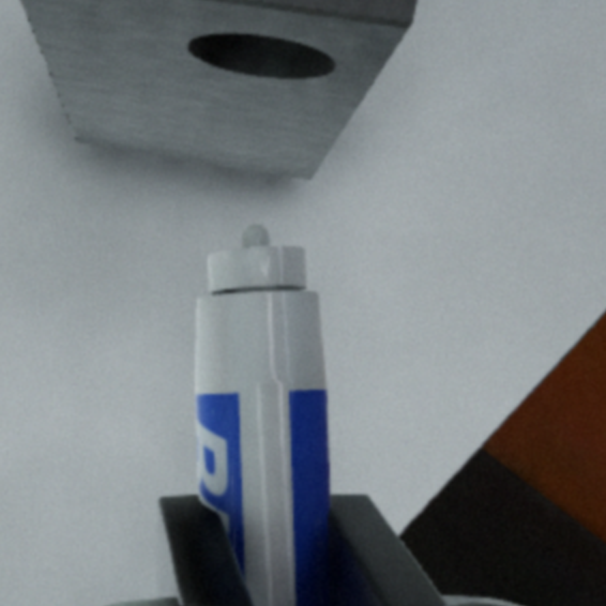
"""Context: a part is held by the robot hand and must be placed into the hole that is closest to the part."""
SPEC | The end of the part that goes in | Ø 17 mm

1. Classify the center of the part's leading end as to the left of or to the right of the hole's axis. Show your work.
Leading end at [255, 224], hole at [260, 57]
Gap along the axis ≈ 19.6 mm
Pushed straight in, it lands at [284, 75]
Its miss has a component of 26.7 px right
Scale that way ≈ 7.93 px/mm
Offset = 26.7 / 7.93 = 3.4 mm
Answer: right
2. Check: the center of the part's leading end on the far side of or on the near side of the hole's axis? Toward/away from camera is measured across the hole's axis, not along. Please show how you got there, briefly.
Leading end at [255, 224], hole at [260, 57]
Gap along the axis ≈ 19.6 mm
Pushed straight in, it lands at [284, 75]
Its miss has a component of 14.8 px to the far side
Scale that way ≈ 2.11 px/mm
Offset = 14.8 / 2.11 = 7.0 mm
Answer: far side
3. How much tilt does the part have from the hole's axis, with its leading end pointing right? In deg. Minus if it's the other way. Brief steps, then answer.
Leading end at [255, 224]
30 mm back along its center line: [263, 452]
If it were straight, that would be at [211, 448]
The difference has a component of 51.6 px right
At about 7.68 px/mm, that's 51.6 / 7.68 = 6.7 mm
Its tail end leans asin(6.7 / 30) = 13° that way, so its leading end points left
Answer: -13
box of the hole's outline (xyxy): [187, 33, 335, 78]
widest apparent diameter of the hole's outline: 150 px
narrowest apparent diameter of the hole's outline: 41 px
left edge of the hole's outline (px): [187, 46]
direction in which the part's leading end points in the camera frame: [-0.04, -1.00, -0.02]
